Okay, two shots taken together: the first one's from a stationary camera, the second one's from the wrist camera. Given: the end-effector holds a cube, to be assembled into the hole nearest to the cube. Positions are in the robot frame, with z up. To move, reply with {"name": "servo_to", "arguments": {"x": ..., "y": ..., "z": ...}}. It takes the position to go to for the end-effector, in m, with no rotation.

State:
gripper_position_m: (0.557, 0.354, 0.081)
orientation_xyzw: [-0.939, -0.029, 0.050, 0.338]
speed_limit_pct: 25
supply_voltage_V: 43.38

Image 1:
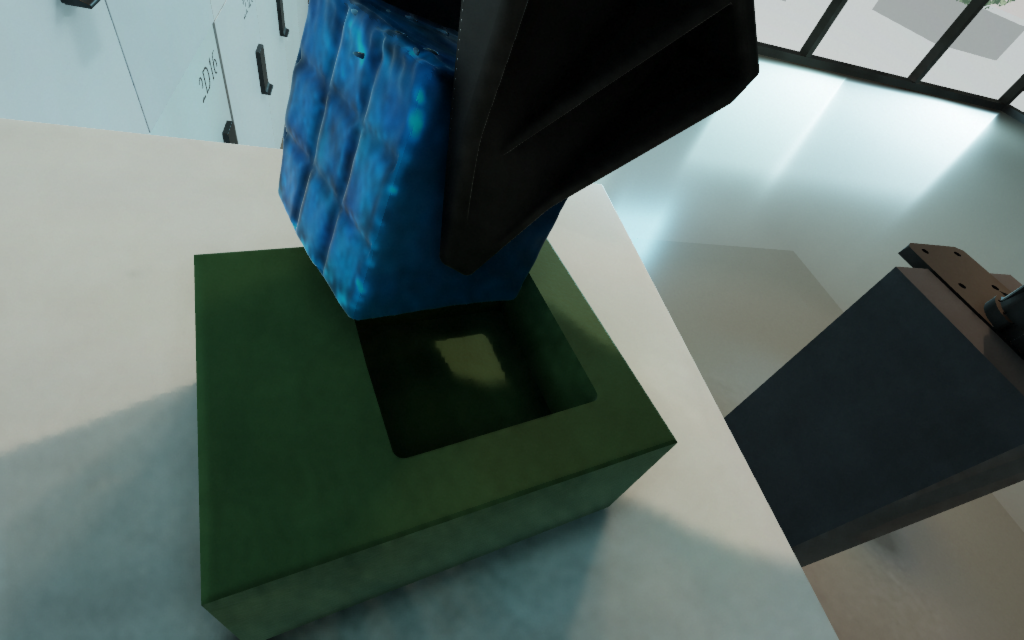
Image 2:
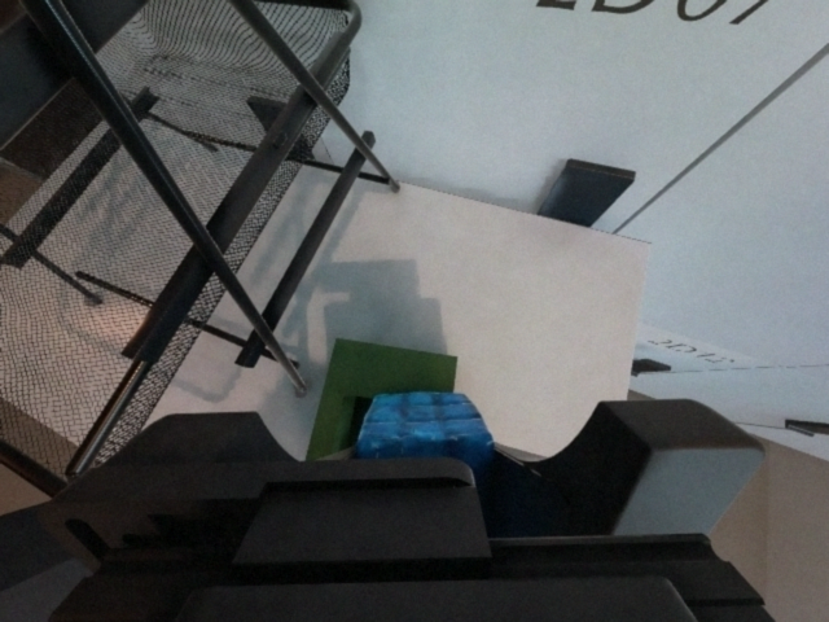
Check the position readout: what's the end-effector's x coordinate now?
0.557
